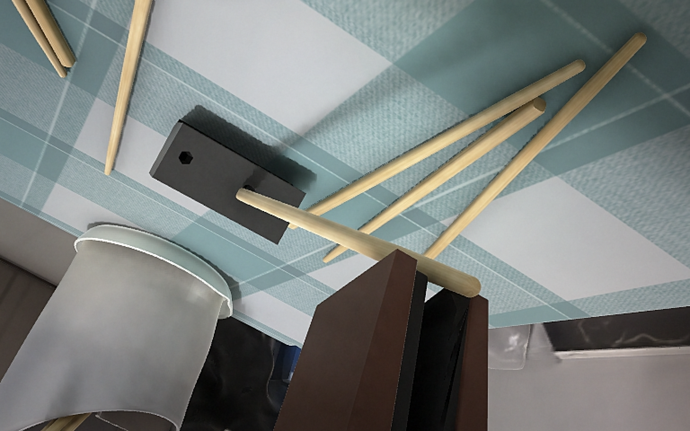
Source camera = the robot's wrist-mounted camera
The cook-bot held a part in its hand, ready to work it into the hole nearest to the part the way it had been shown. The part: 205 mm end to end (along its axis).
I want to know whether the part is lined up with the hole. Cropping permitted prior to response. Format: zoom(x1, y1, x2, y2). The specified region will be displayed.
zoom(200, 150, 300, 250)
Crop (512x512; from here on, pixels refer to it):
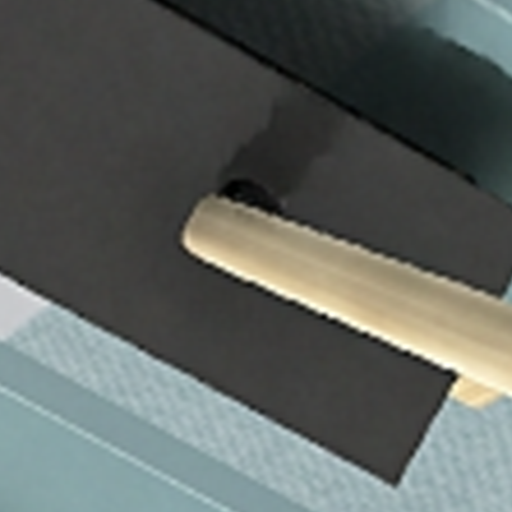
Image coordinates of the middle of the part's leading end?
(217, 230)
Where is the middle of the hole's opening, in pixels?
(246, 219)
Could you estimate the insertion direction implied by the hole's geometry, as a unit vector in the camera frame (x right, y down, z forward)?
[-0.30, -0.12, 0.95]
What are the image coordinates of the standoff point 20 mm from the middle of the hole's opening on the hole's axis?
(291, 243)
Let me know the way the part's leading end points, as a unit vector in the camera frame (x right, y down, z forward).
[-0.31, -0.10, 0.95]
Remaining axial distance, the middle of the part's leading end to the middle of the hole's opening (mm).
Unclear from nearly end-on: roughly 0 to 11 mm. A look from the side would help.
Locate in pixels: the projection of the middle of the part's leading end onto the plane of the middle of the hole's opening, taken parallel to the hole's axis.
(211, 227)
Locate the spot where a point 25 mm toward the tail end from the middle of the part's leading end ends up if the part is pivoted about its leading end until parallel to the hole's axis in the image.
(273, 263)
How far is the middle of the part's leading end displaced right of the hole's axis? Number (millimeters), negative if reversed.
-2.9
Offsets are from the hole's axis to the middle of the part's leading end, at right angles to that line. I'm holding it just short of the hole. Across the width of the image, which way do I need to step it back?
To the right.
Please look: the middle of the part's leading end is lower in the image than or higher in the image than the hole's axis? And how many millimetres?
0.6 mm lower
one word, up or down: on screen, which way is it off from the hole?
down
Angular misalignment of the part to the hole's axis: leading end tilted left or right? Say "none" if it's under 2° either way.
none
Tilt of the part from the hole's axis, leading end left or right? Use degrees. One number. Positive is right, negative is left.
-1
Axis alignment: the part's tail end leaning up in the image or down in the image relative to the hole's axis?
Up
